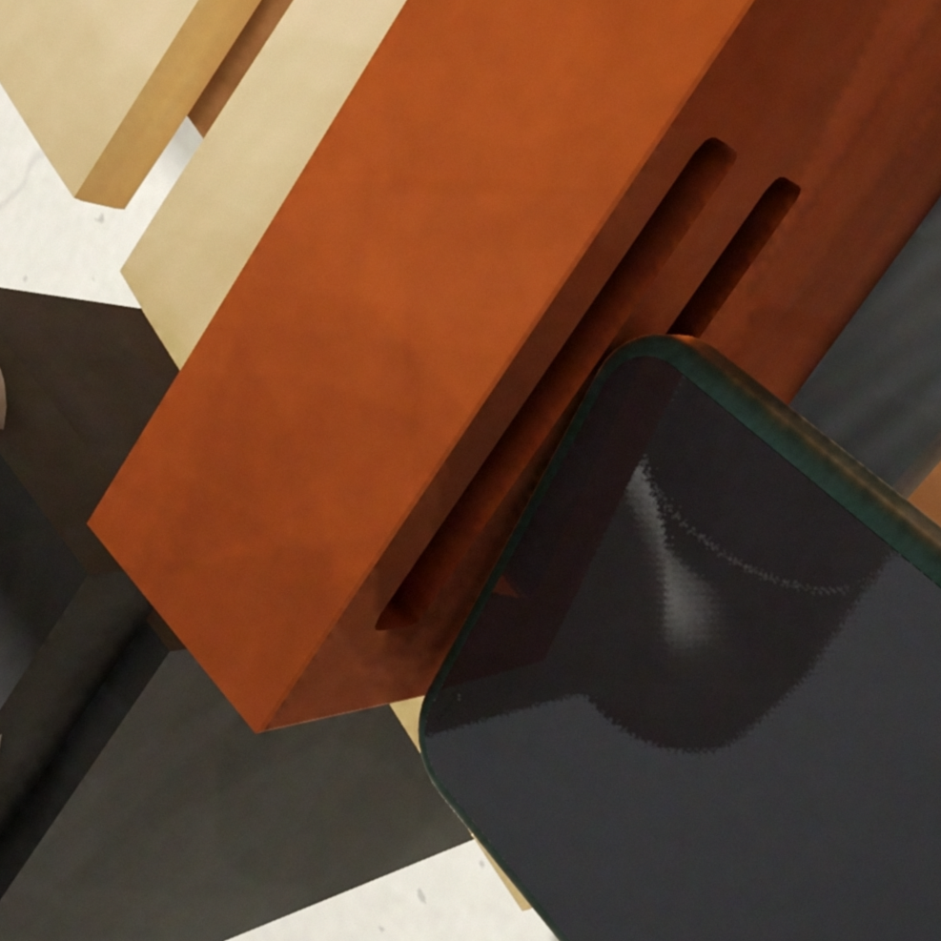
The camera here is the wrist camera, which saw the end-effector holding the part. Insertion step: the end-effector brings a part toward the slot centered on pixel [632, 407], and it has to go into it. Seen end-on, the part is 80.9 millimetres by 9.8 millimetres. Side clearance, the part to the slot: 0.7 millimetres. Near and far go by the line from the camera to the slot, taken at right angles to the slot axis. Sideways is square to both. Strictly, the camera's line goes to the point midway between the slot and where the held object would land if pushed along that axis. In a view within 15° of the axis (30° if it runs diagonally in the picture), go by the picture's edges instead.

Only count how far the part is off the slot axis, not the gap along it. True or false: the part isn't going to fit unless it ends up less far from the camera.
False
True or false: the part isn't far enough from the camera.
True
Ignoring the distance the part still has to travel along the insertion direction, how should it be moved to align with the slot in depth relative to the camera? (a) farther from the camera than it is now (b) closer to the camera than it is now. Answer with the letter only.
a
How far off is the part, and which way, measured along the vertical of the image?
24.8 mm toward the bottom
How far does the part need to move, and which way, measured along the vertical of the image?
24.8 mm toward the top
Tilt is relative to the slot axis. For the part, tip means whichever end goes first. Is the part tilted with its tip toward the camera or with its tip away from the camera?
It's tilted 6° with its tip away from the camera.
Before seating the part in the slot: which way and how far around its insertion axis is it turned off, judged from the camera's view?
counterclockwise 9°
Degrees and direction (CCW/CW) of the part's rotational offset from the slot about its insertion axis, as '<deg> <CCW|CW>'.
9 CCW
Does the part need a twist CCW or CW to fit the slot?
It needs a 9° twist CW.
